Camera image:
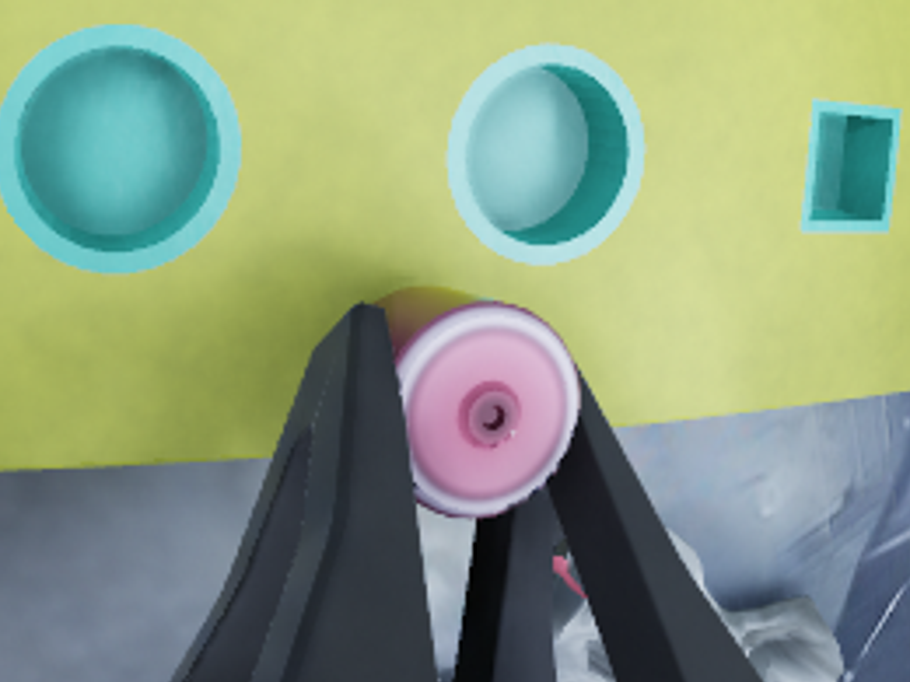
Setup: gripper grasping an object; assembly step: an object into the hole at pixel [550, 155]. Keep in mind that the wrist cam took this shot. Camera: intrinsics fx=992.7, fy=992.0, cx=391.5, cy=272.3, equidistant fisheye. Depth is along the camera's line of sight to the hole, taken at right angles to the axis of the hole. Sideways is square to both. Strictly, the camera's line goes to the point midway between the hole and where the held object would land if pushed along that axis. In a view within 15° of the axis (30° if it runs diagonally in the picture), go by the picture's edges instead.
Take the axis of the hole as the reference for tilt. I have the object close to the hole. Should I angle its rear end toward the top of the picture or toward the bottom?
Bottom
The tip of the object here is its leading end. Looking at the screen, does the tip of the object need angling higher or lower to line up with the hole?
Higher
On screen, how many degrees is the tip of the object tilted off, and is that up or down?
7.4°, down
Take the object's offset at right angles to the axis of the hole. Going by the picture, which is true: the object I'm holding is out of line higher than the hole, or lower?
lower
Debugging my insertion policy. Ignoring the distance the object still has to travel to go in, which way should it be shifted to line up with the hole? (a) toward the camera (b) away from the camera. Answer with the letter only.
b
